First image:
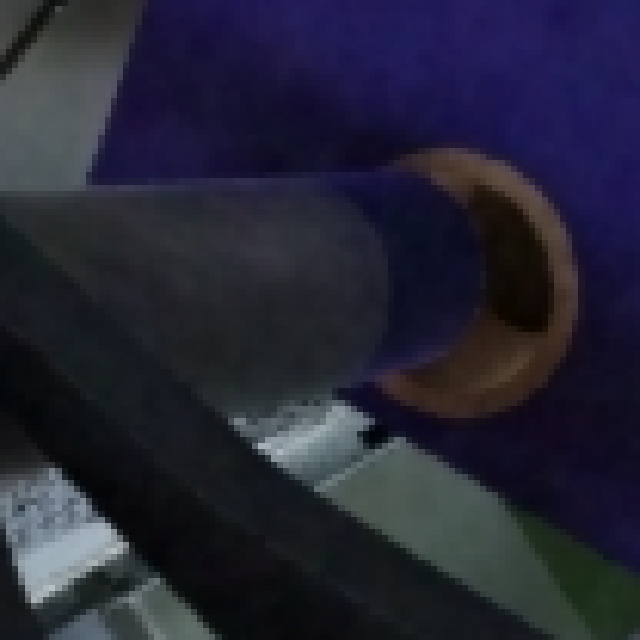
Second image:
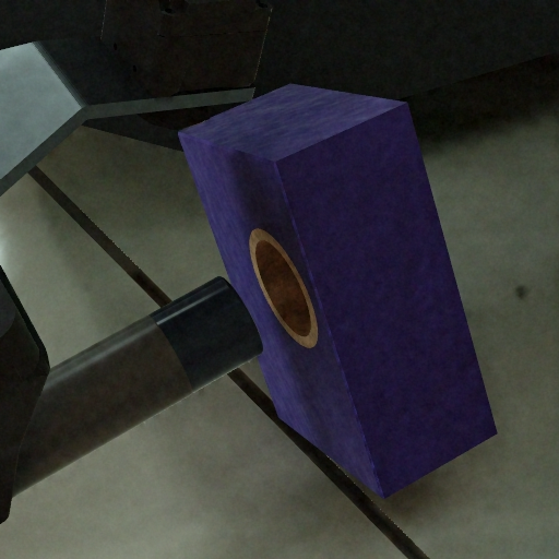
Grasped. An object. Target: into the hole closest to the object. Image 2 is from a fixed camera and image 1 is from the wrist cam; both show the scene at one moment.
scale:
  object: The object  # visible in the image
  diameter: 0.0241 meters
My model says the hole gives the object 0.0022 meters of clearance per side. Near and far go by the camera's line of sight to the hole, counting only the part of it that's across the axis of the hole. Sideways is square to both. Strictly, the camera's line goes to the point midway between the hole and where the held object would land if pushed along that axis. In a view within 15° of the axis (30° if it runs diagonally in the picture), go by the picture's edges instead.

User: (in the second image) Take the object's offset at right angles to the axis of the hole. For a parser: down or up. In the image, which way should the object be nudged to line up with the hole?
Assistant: up
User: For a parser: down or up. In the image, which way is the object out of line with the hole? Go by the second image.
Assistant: down
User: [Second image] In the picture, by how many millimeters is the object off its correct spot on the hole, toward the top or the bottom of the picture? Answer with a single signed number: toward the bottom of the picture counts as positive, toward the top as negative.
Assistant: +1.2 mm
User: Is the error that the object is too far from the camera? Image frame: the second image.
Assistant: Yes
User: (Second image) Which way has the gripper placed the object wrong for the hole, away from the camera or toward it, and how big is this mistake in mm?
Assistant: Away from the camera, 4.2 mm.
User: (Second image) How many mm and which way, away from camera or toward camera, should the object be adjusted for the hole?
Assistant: 4.2 mm toward the camera.
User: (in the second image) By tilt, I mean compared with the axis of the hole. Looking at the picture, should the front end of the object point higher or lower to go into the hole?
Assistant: lower
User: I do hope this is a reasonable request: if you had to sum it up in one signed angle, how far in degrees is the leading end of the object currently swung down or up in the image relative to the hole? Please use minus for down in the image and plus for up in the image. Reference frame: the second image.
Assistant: +3°
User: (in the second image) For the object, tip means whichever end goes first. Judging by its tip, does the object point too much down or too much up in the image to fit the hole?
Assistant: up
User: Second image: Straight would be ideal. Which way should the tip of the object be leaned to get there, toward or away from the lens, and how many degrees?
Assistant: Away from the lens, 4°
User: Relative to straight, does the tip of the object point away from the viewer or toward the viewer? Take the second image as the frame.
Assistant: toward
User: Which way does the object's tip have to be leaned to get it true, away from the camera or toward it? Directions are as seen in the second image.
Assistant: Away
